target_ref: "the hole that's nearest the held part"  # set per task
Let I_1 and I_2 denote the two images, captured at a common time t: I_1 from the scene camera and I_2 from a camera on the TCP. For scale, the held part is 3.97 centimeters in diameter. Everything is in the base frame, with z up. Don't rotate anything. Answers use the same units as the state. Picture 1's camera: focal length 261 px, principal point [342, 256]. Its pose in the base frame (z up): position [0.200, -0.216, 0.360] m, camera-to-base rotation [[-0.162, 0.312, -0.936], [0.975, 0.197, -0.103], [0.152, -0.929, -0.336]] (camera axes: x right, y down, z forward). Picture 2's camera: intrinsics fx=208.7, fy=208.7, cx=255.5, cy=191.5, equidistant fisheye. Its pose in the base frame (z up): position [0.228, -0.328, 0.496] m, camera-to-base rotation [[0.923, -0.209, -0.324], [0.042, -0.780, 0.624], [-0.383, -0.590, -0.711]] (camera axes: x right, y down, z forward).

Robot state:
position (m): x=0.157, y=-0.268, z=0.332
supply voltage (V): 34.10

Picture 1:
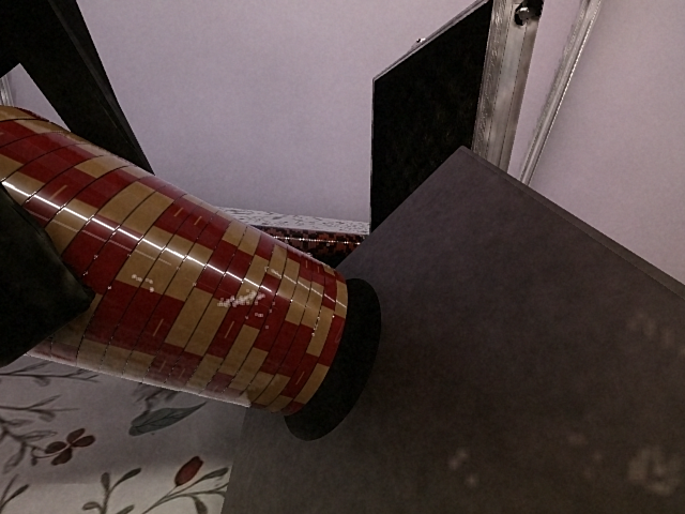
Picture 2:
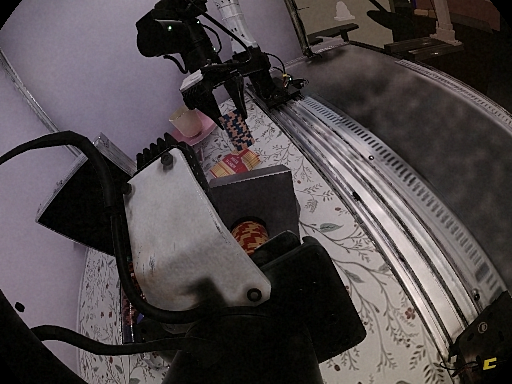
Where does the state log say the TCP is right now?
x=0.157, y=-0.268, z=0.332
